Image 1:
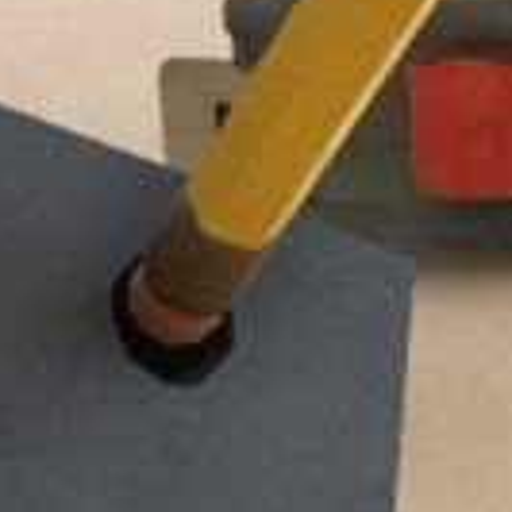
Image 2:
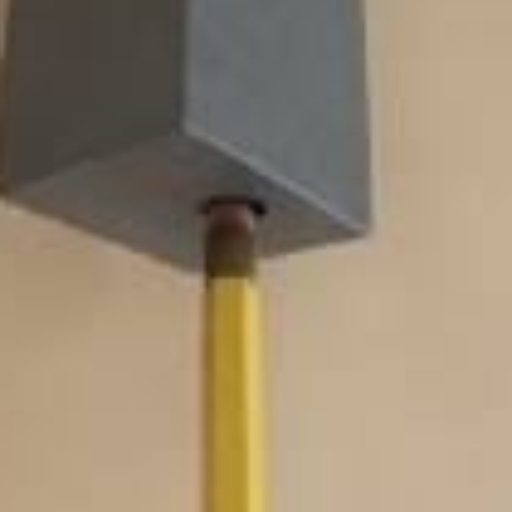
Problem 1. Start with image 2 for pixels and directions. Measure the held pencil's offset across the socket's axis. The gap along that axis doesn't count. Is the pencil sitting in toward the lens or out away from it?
in

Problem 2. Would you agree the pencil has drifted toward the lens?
Yes

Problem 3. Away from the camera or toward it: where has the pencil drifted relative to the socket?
Toward it

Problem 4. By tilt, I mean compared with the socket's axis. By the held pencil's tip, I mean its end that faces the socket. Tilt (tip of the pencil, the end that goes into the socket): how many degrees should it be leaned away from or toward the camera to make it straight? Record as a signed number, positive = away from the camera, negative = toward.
-17.8°
